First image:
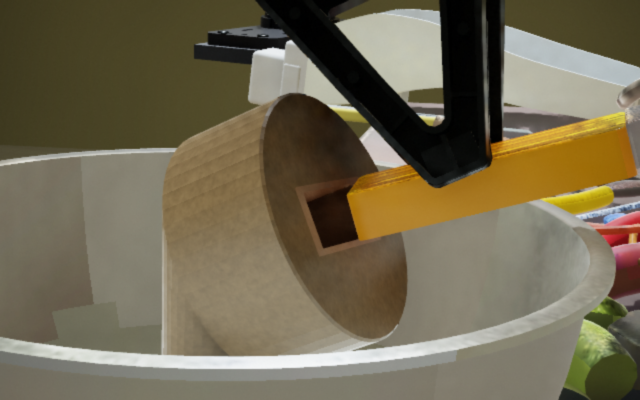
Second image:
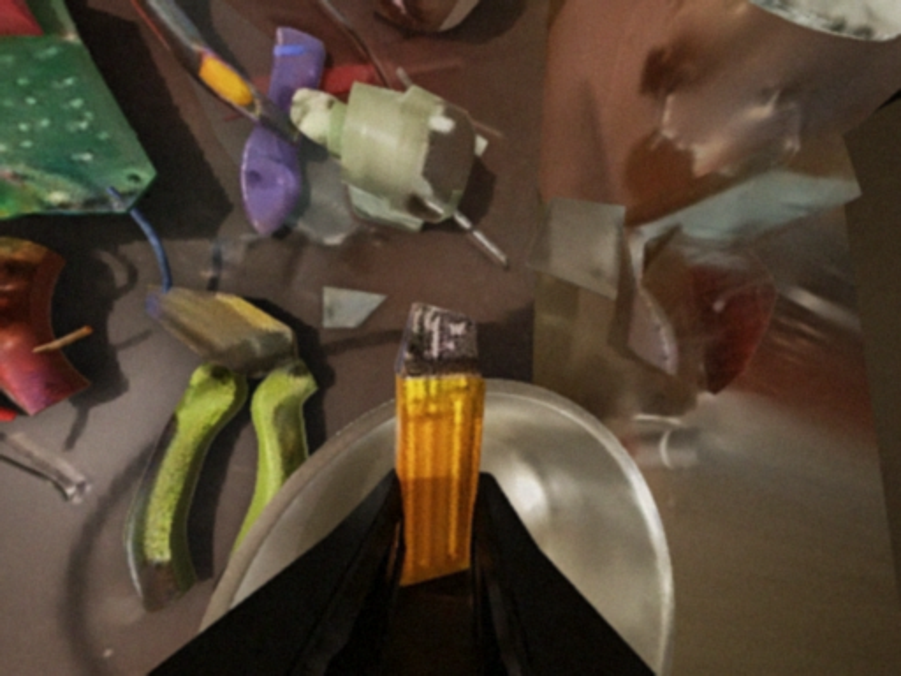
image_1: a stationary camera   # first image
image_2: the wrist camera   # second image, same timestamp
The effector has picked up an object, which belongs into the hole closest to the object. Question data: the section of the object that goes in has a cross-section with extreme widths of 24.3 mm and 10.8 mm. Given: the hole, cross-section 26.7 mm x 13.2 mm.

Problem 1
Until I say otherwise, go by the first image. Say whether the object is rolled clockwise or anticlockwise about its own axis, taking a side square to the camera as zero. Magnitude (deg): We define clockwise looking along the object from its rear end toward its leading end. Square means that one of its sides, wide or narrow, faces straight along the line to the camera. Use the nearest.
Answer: 9.8 degrees anticlockwise
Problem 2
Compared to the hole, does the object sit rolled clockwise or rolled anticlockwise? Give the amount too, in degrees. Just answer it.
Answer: 10.9 degrees anticlockwise
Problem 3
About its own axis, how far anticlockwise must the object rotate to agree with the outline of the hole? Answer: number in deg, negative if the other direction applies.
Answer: -10.9
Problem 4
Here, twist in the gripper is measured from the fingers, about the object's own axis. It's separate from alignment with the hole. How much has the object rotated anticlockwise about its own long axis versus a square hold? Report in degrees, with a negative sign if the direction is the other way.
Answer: 18.9
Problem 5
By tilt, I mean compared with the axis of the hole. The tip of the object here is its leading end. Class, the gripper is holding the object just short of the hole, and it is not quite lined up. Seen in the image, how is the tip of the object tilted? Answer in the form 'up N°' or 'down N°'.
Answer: up 8.2°
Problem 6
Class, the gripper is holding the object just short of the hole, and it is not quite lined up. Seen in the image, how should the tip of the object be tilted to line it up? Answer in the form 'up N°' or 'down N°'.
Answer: down 8.2°
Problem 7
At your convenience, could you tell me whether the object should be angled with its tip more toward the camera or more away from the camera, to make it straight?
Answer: Away
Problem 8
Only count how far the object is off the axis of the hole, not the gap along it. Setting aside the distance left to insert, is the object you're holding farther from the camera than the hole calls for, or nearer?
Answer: Farther
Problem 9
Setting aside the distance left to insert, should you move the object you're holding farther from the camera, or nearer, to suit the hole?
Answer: Nearer
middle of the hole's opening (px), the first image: [339, 214]
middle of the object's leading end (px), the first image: [356, 207]
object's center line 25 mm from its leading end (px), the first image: [461, 183]
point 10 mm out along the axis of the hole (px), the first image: [376, 199]
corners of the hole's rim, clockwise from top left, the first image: [303, 192], [355, 182], [374, 234], [323, 248]
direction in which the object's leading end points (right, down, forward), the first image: [-0.94, 0.22, 0.26]
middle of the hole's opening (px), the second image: [437, 572]
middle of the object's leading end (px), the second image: [429, 564]
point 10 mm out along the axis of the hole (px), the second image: [446, 549]
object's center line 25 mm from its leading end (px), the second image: [436, 493]
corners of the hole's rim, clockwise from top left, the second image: [398, 546], [472, 558], [479, 599], [395, 588]
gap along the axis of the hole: 3.0 mm
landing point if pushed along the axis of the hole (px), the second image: [427, 571]
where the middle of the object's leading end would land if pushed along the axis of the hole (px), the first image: [346, 212]
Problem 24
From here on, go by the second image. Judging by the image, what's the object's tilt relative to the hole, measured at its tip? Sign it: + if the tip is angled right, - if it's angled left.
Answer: 14.4°
